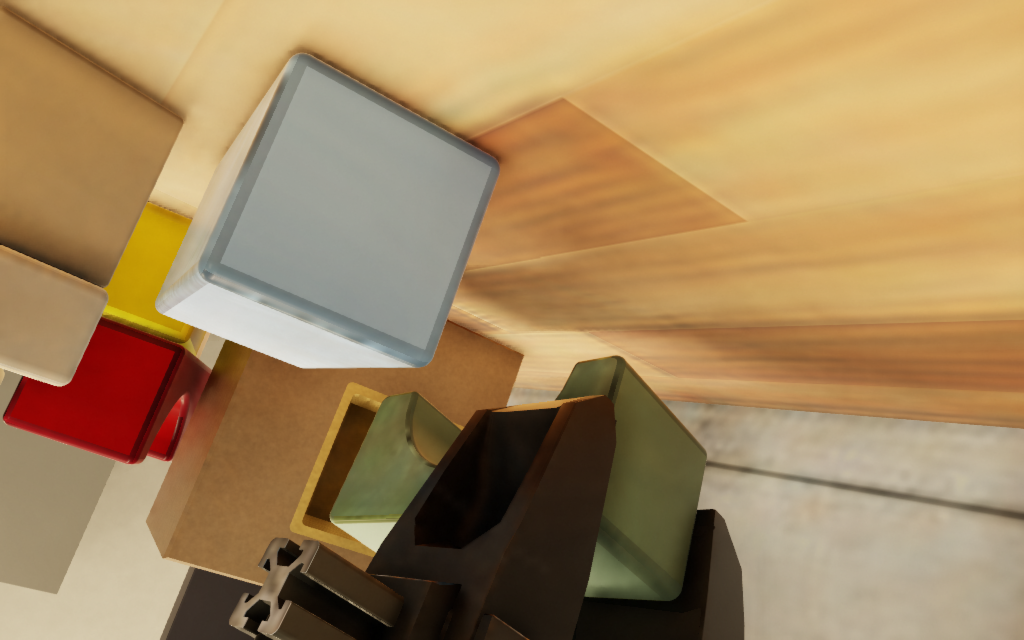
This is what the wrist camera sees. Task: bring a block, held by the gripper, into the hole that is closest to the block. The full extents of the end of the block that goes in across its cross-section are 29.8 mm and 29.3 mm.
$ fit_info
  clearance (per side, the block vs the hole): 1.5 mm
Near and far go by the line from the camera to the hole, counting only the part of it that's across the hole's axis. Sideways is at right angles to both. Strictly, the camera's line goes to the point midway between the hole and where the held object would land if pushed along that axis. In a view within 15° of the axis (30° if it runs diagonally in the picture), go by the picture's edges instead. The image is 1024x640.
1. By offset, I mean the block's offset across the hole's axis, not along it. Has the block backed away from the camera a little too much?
No

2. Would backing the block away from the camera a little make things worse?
No

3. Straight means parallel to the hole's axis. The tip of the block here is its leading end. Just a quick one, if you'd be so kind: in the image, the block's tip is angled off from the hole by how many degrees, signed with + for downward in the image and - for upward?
+15°

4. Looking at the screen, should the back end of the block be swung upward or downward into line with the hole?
downward

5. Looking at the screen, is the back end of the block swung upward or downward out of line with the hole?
upward

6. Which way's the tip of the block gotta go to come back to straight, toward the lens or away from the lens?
Away

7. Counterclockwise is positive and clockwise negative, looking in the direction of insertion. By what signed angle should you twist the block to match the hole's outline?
+12°

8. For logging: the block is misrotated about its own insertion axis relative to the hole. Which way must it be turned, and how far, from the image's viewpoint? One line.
counterclockwise 12 degrees

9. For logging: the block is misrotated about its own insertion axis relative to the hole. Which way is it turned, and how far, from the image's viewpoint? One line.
clockwise 12 degrees
